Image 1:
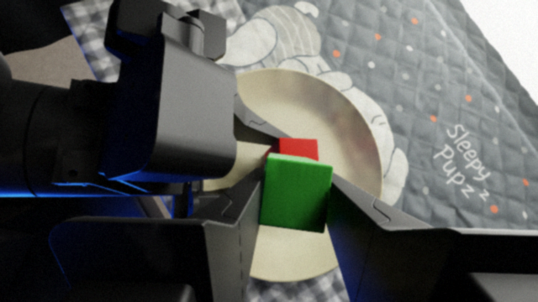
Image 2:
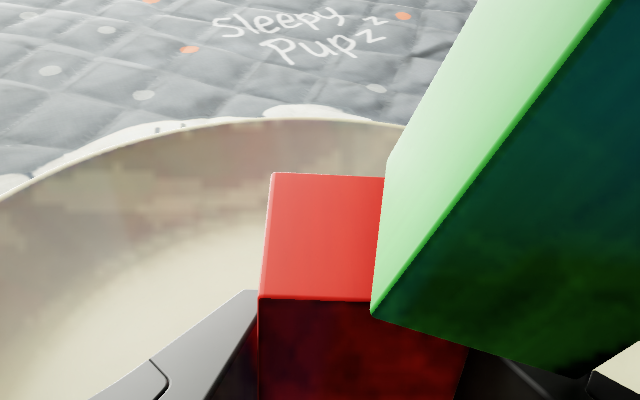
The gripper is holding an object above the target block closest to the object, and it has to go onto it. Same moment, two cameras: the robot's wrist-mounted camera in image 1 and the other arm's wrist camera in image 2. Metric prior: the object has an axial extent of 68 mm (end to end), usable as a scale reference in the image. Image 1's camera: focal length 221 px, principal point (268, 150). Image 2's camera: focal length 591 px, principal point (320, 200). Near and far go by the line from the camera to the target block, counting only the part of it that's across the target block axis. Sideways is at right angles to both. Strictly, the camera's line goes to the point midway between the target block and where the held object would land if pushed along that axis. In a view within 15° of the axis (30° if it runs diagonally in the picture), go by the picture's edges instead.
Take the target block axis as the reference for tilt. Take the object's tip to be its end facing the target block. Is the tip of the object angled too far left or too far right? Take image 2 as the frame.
Too far left
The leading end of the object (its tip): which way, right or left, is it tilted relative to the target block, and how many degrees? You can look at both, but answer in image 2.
Left, 16°
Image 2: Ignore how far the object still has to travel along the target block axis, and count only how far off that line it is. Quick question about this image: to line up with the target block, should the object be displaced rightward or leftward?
It should be displaced leftward.
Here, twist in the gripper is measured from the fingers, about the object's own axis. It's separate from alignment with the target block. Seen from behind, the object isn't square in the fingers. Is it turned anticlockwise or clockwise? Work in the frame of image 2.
clockwise
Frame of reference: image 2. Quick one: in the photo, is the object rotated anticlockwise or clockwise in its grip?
It's rotated clockwise in its grip.
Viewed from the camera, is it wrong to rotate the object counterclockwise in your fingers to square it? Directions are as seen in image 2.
No
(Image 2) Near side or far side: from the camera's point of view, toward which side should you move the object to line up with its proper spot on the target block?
Far side
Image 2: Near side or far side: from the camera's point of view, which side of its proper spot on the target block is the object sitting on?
Near side
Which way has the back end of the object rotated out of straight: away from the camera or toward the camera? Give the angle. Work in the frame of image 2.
Toward the camera, 9°
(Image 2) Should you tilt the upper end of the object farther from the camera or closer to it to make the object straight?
farther
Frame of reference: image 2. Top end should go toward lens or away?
away
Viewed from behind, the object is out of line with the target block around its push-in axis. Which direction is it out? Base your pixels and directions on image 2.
Clockwise
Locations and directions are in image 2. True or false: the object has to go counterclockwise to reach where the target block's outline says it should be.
True.
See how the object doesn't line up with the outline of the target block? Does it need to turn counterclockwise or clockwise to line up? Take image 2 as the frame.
counterclockwise
